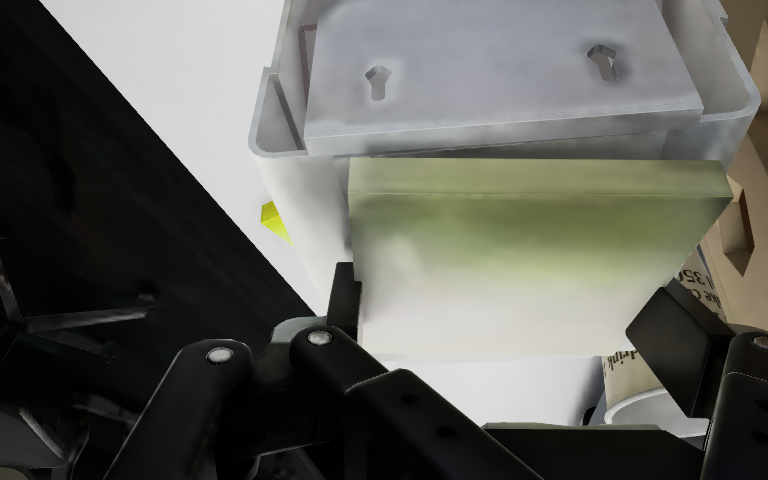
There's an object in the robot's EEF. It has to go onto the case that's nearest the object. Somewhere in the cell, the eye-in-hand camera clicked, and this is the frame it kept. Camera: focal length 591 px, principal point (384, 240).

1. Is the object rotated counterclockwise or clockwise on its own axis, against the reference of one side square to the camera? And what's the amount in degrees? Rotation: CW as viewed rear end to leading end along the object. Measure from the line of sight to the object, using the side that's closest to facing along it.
Clockwise, 13°
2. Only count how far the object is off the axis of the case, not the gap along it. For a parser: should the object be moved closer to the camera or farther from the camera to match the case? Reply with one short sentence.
It should be moved farther from the camera.
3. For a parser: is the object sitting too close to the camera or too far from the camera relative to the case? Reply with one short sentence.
It is too close to the camera.
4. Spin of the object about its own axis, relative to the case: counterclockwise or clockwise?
Clockwise
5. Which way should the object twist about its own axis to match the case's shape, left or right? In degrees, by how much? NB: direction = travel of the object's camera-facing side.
Left, 8°
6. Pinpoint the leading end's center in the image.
(503, 258)
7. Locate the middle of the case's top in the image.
(503, 277)
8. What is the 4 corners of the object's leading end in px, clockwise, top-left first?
(348, 156), (719, 160), (608, 327), (361, 324)
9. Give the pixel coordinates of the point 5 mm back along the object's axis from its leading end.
(505, 275)
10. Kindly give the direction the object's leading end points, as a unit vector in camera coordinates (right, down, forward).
[0.02, -0.82, 0.58]
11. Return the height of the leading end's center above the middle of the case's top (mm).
4.8 mm
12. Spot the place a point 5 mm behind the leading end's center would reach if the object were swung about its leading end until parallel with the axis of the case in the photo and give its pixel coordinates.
(505, 275)
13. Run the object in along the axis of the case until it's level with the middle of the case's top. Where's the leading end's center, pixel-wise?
(502, 243)
